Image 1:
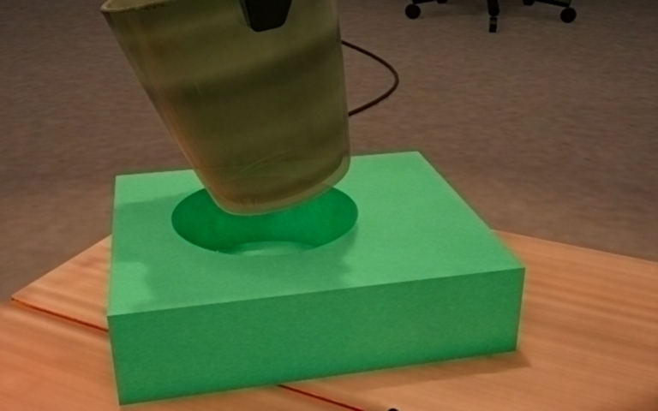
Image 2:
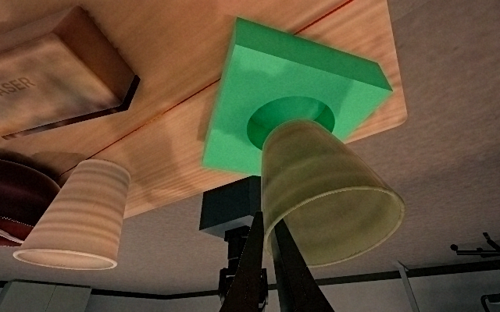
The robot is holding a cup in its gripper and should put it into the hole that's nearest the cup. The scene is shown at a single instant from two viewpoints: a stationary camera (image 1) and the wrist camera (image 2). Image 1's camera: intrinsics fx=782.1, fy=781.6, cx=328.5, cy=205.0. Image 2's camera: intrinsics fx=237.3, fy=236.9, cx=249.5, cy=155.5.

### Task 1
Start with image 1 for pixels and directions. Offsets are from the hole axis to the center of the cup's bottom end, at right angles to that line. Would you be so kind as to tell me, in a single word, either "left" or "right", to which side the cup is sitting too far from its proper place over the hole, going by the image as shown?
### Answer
right
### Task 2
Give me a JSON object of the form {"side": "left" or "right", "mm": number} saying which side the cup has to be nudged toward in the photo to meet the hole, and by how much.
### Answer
{"side": "left", "mm": 7.4}
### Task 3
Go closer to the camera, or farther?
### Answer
Closer.
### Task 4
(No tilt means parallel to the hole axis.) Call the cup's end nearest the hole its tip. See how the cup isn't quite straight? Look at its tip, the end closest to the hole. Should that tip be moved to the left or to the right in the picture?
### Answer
Left
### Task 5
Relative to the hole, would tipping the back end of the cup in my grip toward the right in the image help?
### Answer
Yes
